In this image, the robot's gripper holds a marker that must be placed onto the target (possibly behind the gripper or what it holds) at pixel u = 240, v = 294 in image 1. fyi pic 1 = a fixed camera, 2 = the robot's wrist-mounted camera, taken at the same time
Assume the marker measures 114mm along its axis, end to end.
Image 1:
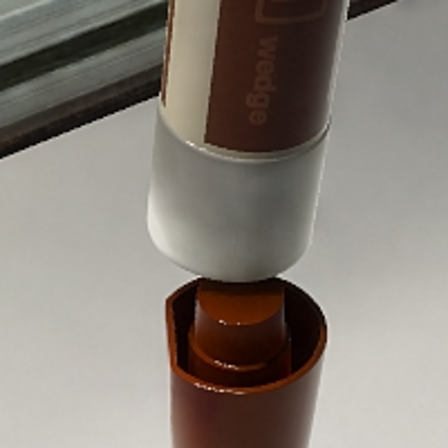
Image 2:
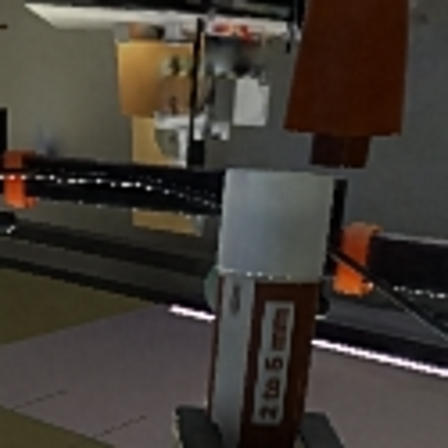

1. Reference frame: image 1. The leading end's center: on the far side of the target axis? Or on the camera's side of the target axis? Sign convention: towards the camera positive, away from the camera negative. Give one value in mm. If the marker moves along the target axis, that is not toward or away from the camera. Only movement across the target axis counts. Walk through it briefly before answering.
Image 1: leading end at [229, 227], target at [240, 294]
Image 2: leading end at [280, 171], target at [337, 165]
Let g be the gap along the axis, d the offset away from image 1's camera, and s the offset to the right in image 1
s ≈ -1.3 mm
In image 1 it looks 7.2 mm out along the axis: 0.72 g + 0.69 d = 7.2
In image 2 it looks -9.1 mm across the axis (right is positive): -0.99 d + 0.13 s = -9.1
Solving: g = 1.4 mm, d = 9.0 mm
Answer: -9.0
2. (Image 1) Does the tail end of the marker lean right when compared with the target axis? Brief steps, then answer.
Leading end at [229, 227]
20 mm back along its center line: [248, 78]
If it were straight, that would be at [229, 79]
The difference has a component of 19.3 px right
At about 9.92 px/mm, that's 19.3 / 9.92 = 1.9 mm
Its tail end leans asin(1.9 / 20) = 5° that way, so its leading end points left
Answer: yes
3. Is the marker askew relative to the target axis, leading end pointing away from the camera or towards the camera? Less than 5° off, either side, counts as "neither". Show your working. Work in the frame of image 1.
If it were straight, the marker would be seen about 48° from end-on
It's seen about 49° from end-on
Its tail end leans 49 - 48 = 1° away from the camera, so its leading end points towards the camera
Answer: neither
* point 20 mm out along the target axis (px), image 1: [241, 146]
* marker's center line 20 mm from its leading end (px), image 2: [267, 291]
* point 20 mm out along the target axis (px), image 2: [322, 286]
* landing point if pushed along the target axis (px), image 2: [281, 162]
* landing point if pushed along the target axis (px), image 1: [229, 237]
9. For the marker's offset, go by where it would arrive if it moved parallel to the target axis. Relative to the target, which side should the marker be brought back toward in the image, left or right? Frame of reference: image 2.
Right
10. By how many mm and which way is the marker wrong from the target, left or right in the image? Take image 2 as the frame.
9.0 mm left
